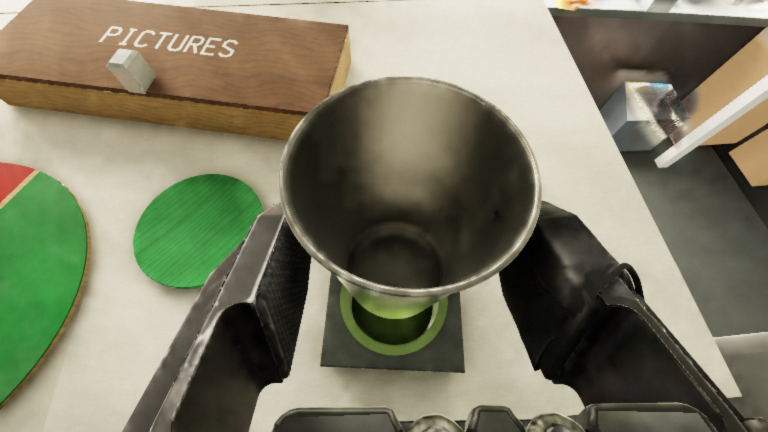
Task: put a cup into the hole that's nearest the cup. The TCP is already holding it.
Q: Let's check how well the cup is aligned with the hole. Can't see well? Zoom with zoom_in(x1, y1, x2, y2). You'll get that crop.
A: zoom_in(260, 92, 600, 432)
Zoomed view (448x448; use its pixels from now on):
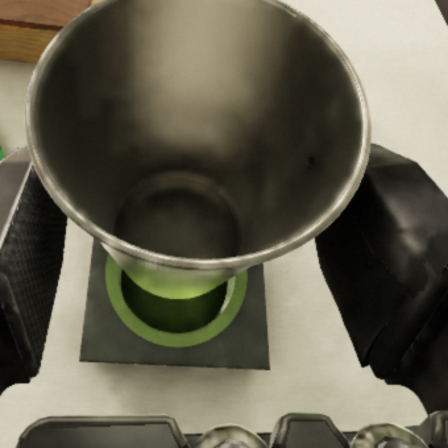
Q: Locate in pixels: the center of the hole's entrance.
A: (176, 269)
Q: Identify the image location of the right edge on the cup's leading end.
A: (239, 234)
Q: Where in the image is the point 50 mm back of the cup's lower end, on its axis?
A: (186, 174)
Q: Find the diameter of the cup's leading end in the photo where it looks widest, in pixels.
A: 126 px
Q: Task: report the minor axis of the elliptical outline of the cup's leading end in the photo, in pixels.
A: 121 px
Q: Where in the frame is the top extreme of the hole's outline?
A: (175, 213)
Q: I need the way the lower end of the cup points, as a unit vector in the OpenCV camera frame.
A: [-0.02, 0.45, 0.89]
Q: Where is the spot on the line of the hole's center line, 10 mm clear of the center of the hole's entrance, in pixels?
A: (177, 264)
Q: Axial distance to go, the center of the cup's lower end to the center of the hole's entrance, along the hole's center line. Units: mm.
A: Can't tell exactly from nearly end-on: roughly 20 to 39 mm. A look from the side would help.
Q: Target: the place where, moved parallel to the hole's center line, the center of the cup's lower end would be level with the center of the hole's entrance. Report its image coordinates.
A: (173, 255)
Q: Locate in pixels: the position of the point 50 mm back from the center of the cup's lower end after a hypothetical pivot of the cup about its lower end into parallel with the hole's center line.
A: (187, 176)
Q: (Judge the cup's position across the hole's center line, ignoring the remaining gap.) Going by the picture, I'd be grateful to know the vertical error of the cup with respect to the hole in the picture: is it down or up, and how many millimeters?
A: Up, 5.8 mm
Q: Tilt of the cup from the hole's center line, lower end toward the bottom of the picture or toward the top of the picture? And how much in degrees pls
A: Down, 0.8 deg
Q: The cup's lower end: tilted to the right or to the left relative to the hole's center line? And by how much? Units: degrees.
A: Right, 0.5 deg
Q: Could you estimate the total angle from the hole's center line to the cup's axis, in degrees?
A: 0.9 deg
